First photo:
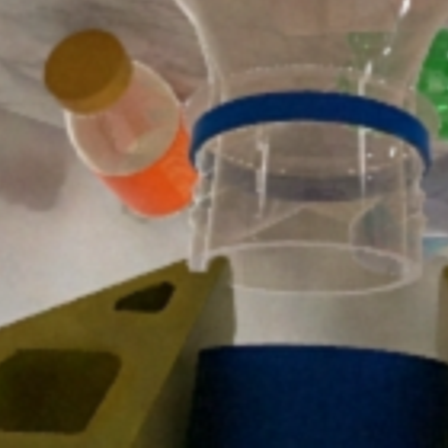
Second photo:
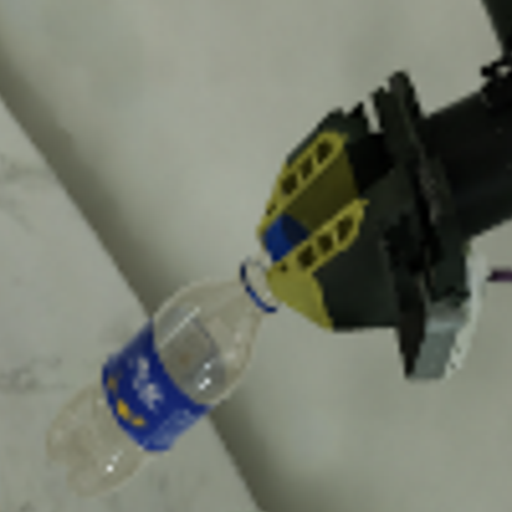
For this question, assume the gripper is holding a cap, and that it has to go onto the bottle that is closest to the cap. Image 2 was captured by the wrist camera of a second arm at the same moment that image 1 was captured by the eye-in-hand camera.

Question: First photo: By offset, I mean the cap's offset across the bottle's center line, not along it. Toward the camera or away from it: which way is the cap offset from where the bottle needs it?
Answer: Away
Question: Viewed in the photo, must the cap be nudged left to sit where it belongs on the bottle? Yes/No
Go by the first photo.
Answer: Yes
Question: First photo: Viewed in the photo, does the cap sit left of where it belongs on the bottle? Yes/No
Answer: No
